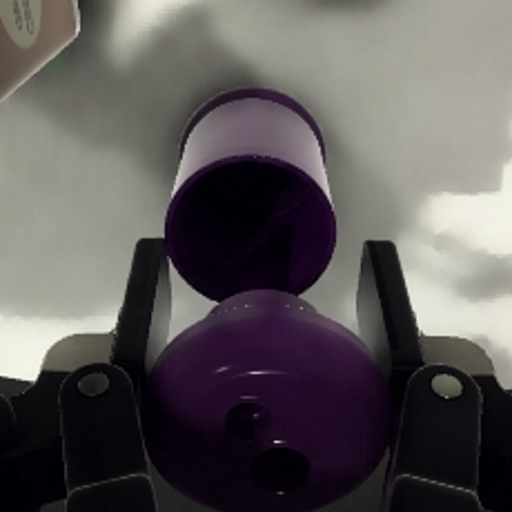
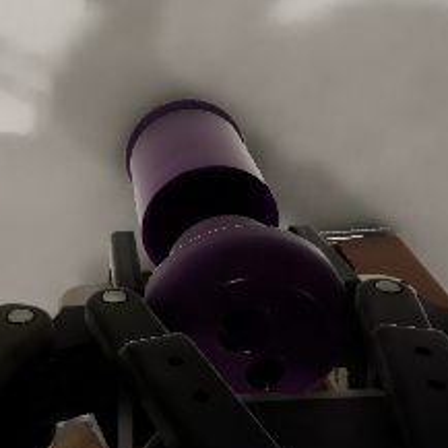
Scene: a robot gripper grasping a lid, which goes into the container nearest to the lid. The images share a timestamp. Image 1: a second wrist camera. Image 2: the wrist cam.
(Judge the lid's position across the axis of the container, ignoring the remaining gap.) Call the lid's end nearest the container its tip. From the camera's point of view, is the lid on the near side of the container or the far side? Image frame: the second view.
The near side.
